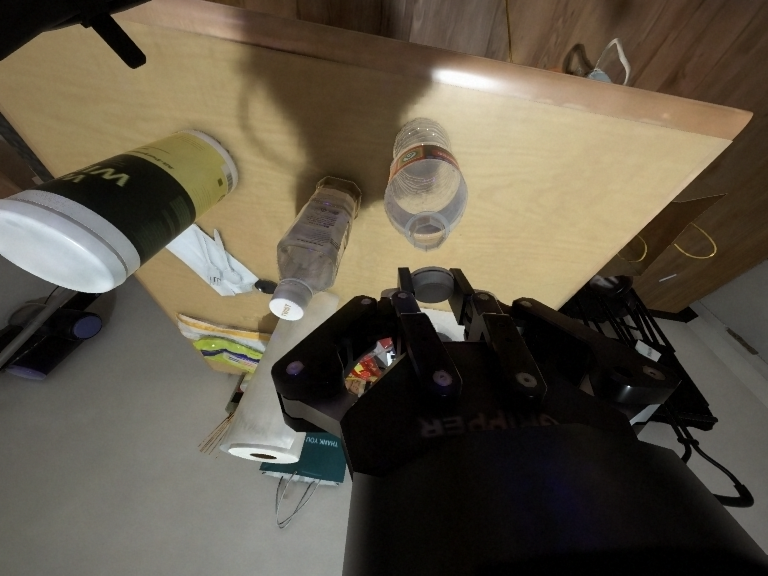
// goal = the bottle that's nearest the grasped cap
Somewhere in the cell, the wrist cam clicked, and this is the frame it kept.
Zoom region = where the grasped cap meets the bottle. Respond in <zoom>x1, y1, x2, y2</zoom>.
<zoom>370, 190, 480, 300</zoom>
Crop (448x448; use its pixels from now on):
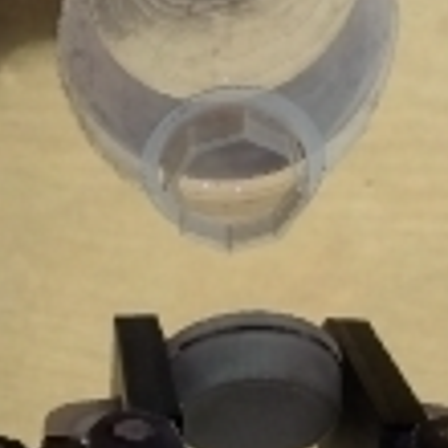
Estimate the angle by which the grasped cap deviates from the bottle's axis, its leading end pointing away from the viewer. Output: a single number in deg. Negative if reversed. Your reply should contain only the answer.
-9
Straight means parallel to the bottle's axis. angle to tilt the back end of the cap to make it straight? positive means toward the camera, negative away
+9°
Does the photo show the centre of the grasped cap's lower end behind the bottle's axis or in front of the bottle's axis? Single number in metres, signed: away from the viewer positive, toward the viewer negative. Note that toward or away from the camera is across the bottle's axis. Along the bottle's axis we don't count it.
0.0157
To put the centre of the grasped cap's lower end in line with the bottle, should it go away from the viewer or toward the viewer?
toward
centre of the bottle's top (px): (236, 196)
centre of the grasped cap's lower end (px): (244, 364)
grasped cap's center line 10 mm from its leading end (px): (250, 415)
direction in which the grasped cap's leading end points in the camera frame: [0.02, -0.81, 0.59]
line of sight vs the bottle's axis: 34 degrees
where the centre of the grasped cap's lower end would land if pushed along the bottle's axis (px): (238, 271)
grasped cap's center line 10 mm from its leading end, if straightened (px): (247, 408)
